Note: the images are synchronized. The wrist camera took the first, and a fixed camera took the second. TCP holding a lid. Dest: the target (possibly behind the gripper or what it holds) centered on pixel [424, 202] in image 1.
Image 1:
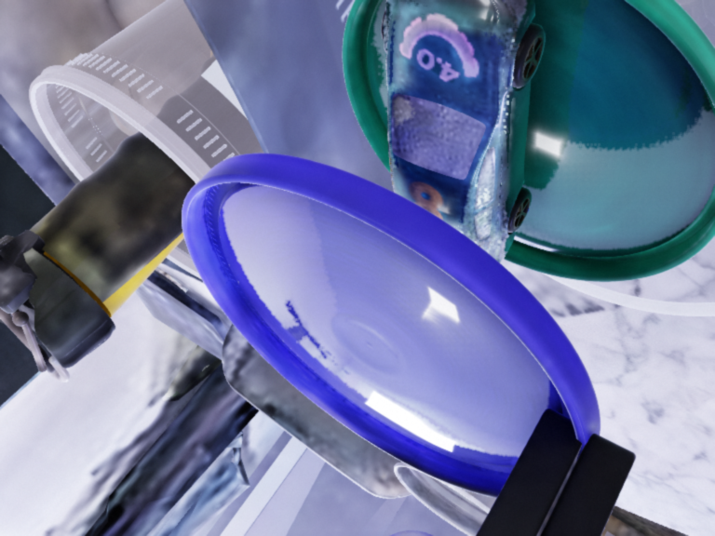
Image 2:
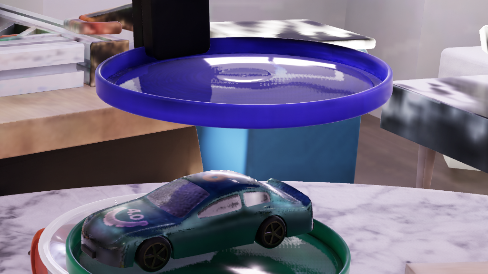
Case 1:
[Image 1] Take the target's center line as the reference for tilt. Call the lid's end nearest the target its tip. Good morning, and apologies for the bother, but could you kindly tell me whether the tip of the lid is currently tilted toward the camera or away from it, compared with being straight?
Away
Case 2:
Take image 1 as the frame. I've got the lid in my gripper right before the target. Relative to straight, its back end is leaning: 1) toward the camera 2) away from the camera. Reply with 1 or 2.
1
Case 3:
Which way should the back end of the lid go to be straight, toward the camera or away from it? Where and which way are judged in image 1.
Away from the camera, by 4°.
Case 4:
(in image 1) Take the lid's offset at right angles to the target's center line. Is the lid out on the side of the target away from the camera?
Yes
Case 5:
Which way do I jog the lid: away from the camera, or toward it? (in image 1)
toward
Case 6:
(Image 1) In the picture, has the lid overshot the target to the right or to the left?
It has overshot to the right.
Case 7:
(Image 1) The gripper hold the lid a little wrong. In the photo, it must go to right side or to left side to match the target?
Left side
